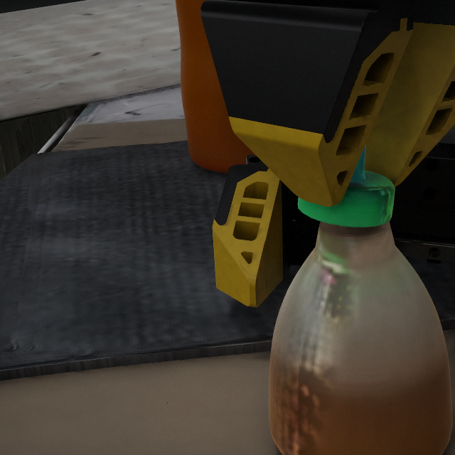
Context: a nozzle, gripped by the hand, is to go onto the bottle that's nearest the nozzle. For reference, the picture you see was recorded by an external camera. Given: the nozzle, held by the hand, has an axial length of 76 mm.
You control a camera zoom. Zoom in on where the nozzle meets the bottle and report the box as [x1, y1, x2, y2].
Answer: [260, 120, 430, 290]
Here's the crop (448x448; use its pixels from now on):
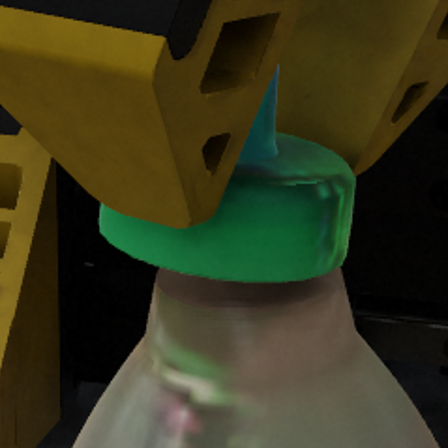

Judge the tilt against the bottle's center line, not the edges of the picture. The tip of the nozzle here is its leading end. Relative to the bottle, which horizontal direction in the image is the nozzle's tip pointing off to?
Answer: Left

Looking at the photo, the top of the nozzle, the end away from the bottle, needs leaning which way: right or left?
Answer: left

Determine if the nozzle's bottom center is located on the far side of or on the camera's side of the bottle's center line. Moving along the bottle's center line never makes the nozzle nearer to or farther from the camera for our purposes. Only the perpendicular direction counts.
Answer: camera's side

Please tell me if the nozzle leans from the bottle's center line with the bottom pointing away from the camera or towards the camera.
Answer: towards

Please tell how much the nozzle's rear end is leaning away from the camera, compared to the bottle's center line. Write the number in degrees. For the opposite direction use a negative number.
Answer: 5.1
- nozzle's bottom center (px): (220, 244)
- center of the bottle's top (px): (248, 274)
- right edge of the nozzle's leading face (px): (345, 259)
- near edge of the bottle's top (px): (249, 313)
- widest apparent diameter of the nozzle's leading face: 250 px
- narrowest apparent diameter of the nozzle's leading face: 73 px
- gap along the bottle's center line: 5.0 mm
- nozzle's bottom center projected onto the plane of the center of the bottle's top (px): (222, 279)
